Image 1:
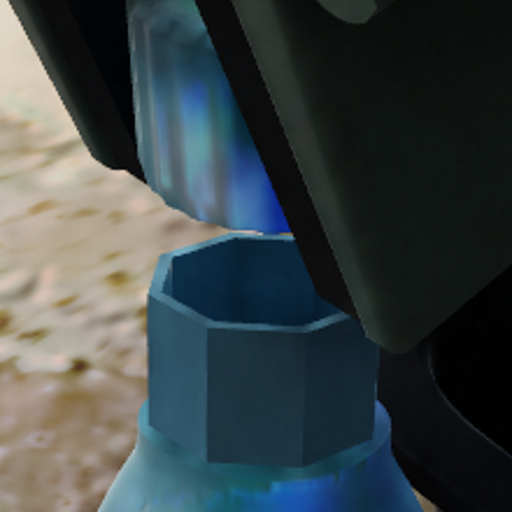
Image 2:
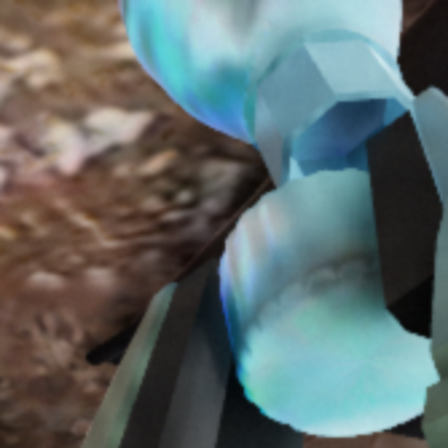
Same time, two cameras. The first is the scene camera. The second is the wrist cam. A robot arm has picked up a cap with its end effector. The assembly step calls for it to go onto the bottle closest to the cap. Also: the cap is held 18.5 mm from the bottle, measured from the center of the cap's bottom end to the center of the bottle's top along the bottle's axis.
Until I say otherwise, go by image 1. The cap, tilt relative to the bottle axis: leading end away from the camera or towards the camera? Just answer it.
away
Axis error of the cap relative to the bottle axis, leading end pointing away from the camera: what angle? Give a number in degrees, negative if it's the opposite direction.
7
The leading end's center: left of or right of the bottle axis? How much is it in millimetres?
right, 2.9 mm
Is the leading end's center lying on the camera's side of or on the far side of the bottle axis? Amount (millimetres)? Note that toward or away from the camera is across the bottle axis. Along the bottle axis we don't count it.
camera's side, 10.1 mm
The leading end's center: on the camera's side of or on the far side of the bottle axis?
camera's side
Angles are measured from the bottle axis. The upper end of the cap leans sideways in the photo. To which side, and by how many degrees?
Left, 4°
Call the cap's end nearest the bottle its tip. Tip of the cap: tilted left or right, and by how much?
Right by 4°
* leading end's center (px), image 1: (298, 155)
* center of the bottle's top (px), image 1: (267, 280)
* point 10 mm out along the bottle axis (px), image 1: (269, 194)
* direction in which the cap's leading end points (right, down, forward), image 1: [0.06, 0.84, 0.54]
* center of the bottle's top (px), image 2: (357, 159)
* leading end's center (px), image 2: (332, 262)
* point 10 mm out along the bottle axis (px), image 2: (379, 197)
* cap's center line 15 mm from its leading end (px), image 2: (355, 335)
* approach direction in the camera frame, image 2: [-0.34, -0.63, 0.70]
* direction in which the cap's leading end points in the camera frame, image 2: [-0.23, -0.59, 0.77]
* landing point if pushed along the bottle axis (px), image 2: (295, 185)
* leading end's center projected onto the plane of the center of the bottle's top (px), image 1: (293, 321)
